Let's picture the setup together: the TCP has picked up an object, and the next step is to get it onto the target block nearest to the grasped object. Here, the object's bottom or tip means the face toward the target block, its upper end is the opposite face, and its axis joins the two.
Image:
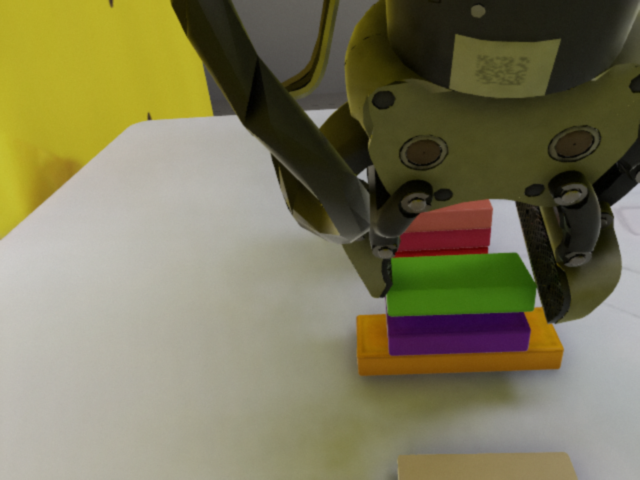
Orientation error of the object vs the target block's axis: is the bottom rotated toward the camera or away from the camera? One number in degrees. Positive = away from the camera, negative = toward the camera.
-6

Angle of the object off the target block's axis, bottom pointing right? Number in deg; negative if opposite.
1

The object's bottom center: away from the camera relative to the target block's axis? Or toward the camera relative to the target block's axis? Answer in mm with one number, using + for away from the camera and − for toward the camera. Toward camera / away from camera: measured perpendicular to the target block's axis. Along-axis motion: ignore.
0

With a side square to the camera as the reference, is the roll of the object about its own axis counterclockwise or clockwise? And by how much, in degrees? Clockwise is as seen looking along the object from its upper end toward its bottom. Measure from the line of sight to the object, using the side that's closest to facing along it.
10° counterclockwise
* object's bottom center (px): (454, 296)
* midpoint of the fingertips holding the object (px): (454, 285)
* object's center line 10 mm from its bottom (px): (455, 276)
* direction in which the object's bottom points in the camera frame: [0.08, 0.90, 0.44]
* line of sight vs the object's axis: 58°
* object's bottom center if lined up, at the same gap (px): (454, 295)
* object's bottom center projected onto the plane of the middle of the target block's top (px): (453, 310)
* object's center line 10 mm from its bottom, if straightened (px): (455, 277)
